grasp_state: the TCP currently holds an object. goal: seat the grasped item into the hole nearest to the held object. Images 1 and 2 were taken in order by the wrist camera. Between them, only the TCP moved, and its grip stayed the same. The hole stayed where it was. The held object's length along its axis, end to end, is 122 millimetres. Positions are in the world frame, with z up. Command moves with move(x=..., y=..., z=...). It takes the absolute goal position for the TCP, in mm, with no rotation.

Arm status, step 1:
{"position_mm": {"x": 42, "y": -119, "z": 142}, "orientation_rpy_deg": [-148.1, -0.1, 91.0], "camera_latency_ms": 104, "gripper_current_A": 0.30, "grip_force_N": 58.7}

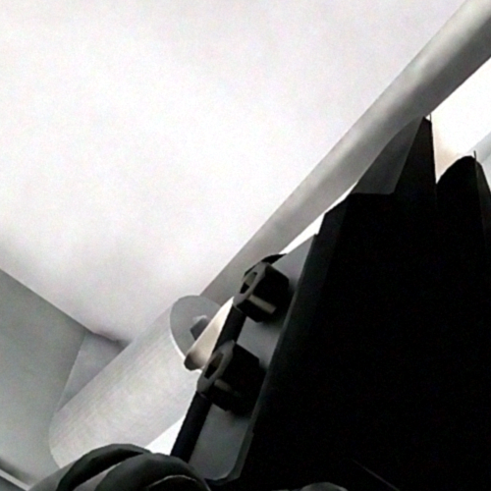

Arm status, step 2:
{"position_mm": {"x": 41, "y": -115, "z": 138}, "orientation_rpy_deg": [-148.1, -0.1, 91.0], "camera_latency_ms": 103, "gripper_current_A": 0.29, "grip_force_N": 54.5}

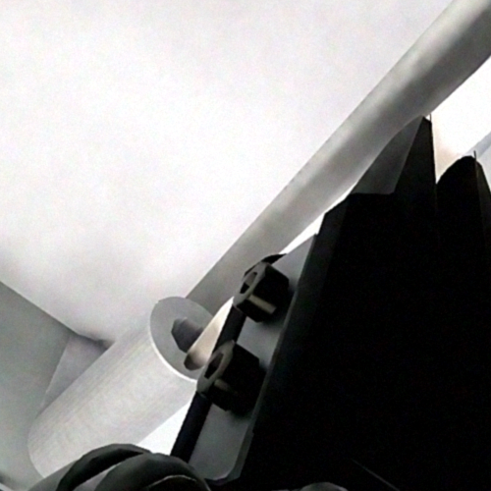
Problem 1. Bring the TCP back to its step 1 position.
move(x=42, y=-119, z=142)
